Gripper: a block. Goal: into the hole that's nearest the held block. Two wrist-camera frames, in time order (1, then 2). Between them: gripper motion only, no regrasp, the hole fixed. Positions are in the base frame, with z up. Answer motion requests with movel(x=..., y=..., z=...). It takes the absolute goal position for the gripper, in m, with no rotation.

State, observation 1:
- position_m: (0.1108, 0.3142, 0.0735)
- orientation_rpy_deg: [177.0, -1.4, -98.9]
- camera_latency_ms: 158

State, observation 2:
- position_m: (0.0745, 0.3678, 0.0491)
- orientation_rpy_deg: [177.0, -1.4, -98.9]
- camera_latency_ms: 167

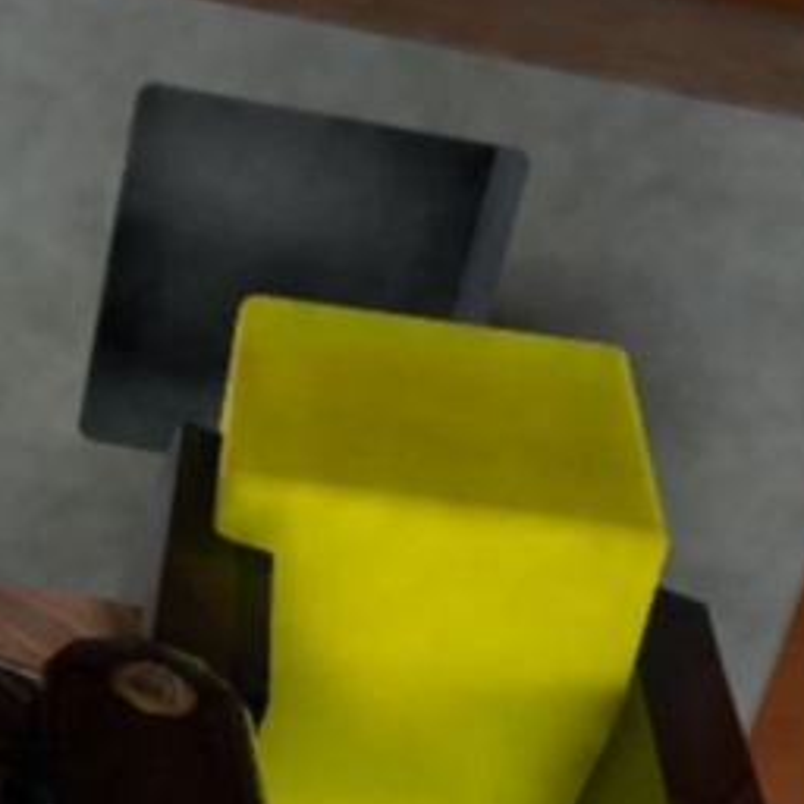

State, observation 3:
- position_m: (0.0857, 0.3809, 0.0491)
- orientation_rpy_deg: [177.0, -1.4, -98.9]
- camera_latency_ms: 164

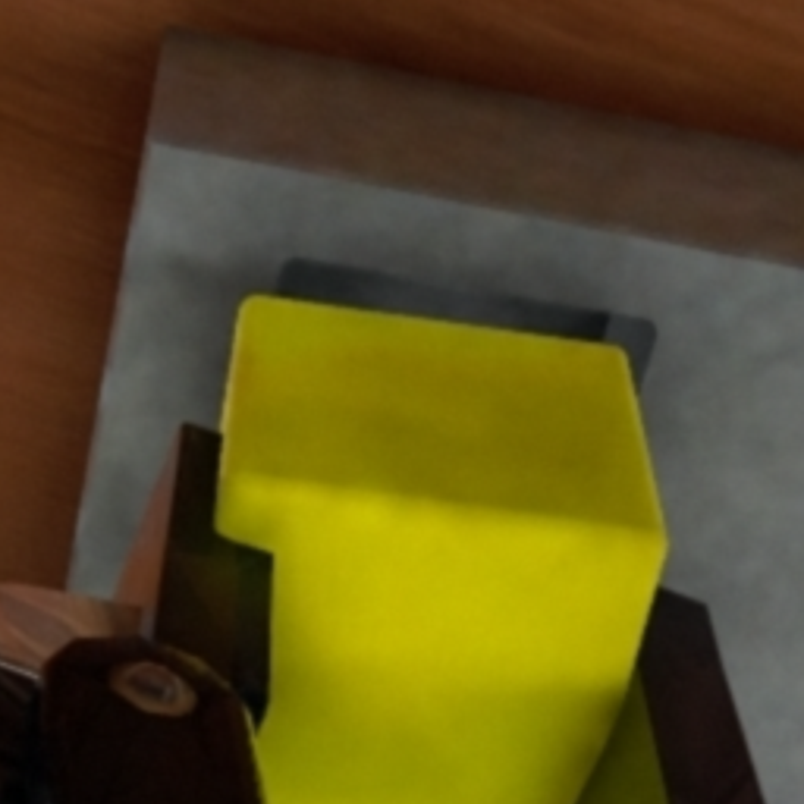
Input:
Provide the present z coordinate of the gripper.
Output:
0.0491 m
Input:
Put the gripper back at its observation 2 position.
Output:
movel(x=0.0745, y=0.3678, z=0.0491)
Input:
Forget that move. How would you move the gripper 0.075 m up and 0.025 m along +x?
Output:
movel(x=0.1107, y=0.3809, z=0.1241)
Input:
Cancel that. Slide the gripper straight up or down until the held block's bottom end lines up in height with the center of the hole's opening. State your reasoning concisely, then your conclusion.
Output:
Now at (0.0857, 0.3809, 0.0491)
Move by (0.0000, 0.0000, -0.0089)
x: 0.0857 + 0.0000 = 0.0857
y: 0.3809 + 0.0000 = 0.3809
z: 0.0491 - 0.0089 = 0.0402
=> movel(x=0.0857, y=0.3809, z=0.0402)
